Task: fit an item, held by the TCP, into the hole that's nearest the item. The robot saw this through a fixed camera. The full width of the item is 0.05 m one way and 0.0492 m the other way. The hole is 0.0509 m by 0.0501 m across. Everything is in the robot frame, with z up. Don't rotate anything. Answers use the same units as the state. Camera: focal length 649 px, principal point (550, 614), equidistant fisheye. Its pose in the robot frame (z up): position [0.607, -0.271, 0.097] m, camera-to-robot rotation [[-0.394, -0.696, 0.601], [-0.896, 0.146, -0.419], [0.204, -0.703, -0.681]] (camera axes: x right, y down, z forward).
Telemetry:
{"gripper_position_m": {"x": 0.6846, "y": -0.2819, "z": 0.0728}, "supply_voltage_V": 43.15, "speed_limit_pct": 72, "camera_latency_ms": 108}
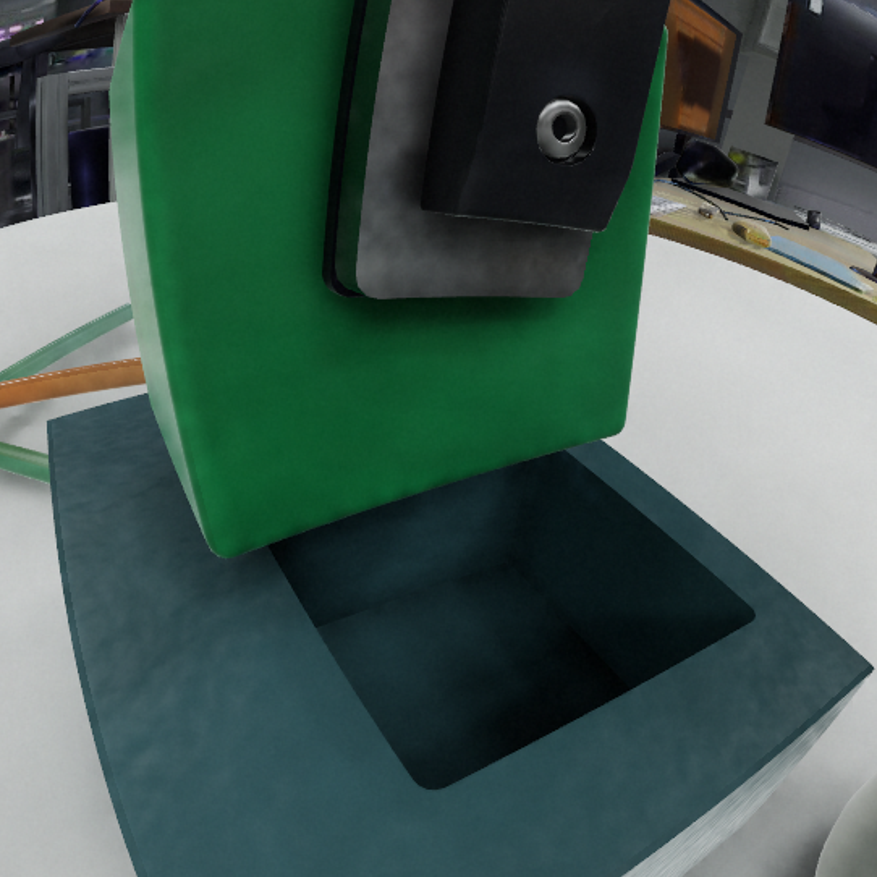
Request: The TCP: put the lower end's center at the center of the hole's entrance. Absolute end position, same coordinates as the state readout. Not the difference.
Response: {"x": 0.6658, "y": -0.2964, "z": 0.0625}
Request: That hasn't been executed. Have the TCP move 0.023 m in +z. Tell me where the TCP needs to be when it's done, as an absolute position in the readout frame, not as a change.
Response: {"x": 0.6846, "y": -0.2819, "z": 0.0958}
